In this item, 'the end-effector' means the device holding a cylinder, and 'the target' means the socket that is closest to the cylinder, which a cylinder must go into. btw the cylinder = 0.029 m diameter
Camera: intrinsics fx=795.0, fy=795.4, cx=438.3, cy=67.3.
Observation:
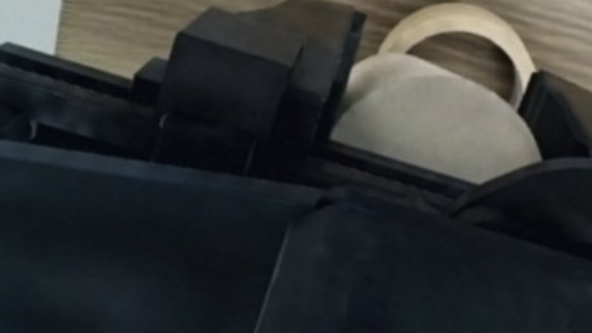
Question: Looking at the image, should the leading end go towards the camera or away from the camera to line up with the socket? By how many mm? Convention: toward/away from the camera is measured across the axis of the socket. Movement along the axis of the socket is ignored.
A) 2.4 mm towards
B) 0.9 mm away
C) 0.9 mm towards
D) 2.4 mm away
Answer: C
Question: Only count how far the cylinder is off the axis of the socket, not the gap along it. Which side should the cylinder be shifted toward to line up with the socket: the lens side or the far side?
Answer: the lens side
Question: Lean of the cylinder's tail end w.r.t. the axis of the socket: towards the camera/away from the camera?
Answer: towards
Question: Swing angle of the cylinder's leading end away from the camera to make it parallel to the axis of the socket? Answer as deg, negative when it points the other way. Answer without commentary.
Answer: -13
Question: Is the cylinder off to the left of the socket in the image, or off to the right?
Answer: It's off to the left.
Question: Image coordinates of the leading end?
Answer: (392, 114)
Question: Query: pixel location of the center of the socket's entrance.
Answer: (455, 97)
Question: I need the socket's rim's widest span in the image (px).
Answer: 135 px
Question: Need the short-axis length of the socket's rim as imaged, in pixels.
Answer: 127 px
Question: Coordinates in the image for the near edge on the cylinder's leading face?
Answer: (387, 52)
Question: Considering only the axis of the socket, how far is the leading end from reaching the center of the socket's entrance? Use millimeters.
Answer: 6.7 mm
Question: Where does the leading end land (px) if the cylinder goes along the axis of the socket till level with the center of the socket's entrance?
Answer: (393, 105)
